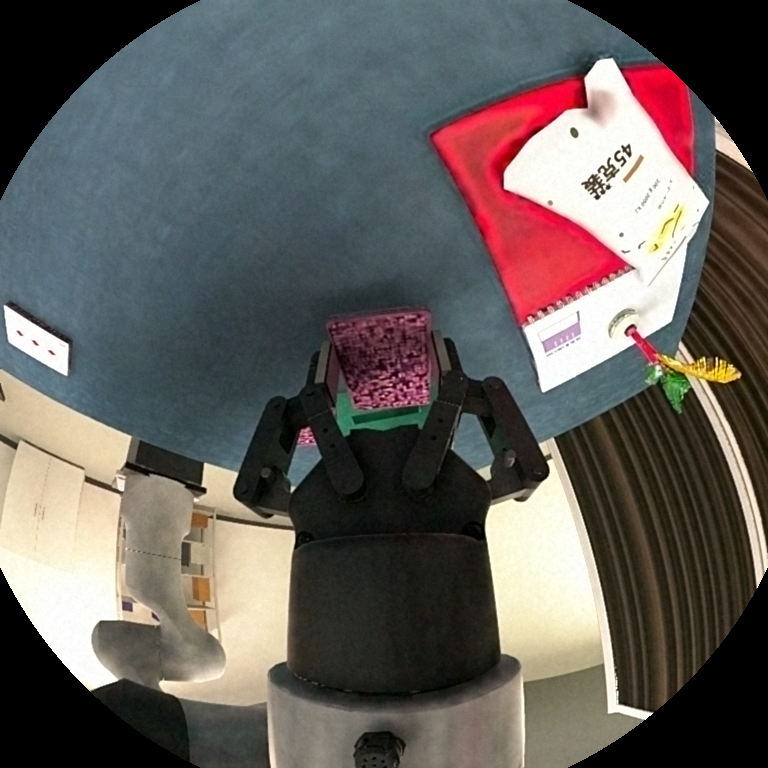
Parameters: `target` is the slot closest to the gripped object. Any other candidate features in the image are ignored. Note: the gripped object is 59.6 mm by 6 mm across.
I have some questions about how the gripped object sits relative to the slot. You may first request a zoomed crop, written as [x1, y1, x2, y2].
[300, 270, 480, 450]
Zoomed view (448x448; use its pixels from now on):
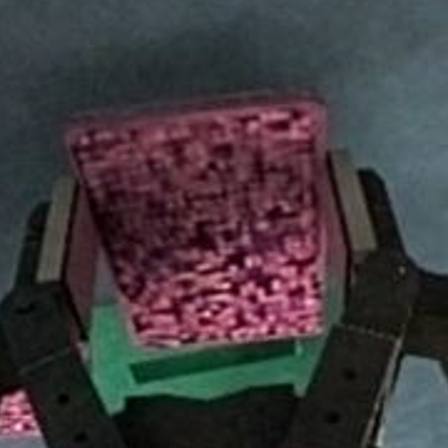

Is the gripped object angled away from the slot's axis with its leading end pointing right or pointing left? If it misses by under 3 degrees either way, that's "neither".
neither

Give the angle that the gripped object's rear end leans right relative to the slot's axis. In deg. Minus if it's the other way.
1

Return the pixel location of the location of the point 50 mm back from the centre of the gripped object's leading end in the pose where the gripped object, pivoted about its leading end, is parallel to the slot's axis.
(210,236)

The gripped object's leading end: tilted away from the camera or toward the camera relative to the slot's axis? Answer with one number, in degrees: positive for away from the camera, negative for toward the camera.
-4

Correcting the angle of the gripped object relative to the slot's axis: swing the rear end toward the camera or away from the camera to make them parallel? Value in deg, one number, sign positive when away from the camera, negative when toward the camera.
-4

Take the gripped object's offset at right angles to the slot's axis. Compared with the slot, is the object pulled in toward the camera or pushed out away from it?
Pulled in

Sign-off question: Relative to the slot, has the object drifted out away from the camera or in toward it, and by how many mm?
In toward the camera, 10.3 mm

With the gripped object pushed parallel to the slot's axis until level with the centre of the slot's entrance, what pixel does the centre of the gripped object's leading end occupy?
(236,380)

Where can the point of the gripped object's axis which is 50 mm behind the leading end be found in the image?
(211,226)

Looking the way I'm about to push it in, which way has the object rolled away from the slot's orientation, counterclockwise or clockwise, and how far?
Clockwise, 6°.

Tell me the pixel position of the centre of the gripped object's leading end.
(228,334)

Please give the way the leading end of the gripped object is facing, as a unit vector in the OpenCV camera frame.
[0.11, 0.62, 0.78]

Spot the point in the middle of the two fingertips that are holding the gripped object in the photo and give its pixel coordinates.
(205,195)

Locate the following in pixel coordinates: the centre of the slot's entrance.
(213,359)
